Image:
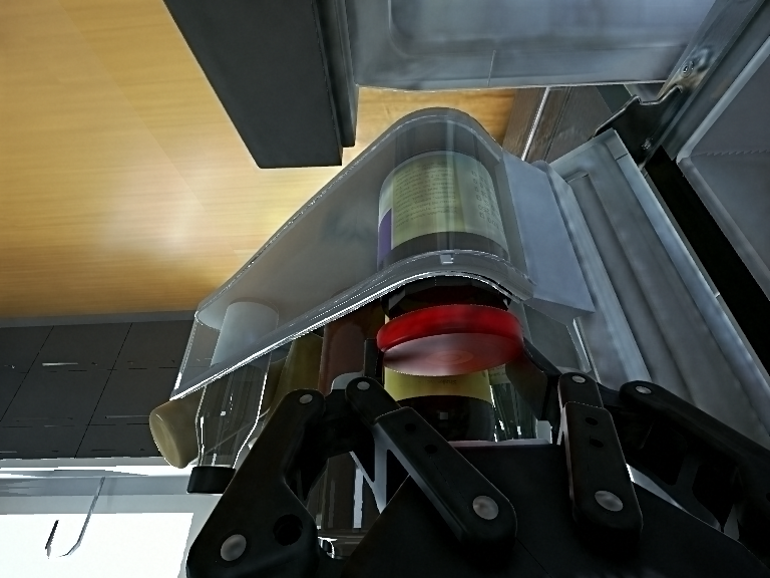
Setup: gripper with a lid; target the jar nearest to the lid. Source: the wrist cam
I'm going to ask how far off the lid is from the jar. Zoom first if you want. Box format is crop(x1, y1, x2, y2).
crop(360, 210, 570, 420)
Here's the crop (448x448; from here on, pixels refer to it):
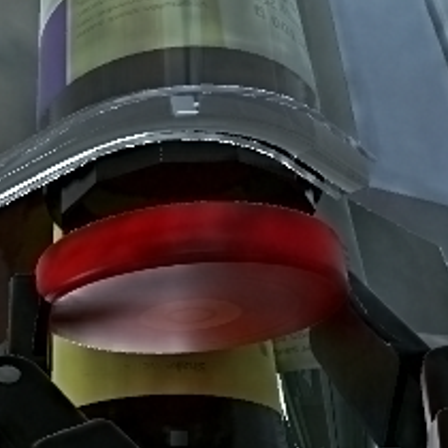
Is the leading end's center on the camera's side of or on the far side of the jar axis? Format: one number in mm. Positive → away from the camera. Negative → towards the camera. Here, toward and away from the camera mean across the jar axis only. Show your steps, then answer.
Leading end at (184, 266), jar at (184, 228)
Gap along the axis ≈ 11.3 mm
Pushed straight on, it lands at (179, 219)
Its miss has a component of 9.6 px towards the camera
Scale that way ≈ 2.03 px/mm
Offset = 9.6 / 2.03 = 4.7 mm
Answer: -4.7
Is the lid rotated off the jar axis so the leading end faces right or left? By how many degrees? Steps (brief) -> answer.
Leading end at (184, 266)
10 mm back along its center line: (189, 311)
If it were straight, that would be at (188, 310)
The difference has a component of 0.7 px right
At about 4.86 px/mm, that's 0.7 / 4.86 = 0.1 mm
Its tail end leans asin(0.1 / 10) = 1° that way, so its leading end points left
Answer: Left, 1 degree
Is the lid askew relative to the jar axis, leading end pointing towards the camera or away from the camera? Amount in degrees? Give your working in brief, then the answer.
If it were straight, the lid would be seen about 66° from end-on
It's seen about 69° from end-on
Its tail end leans 69 - 66 = 3° away from the camera, so its leading end points towards the camera
Answer: Towards, 3 degrees
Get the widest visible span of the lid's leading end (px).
305 px
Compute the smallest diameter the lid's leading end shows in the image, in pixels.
109 px
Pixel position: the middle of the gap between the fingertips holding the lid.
(172, 301)
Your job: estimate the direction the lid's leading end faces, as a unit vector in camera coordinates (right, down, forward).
[-0.02, -0.88, 0.48]
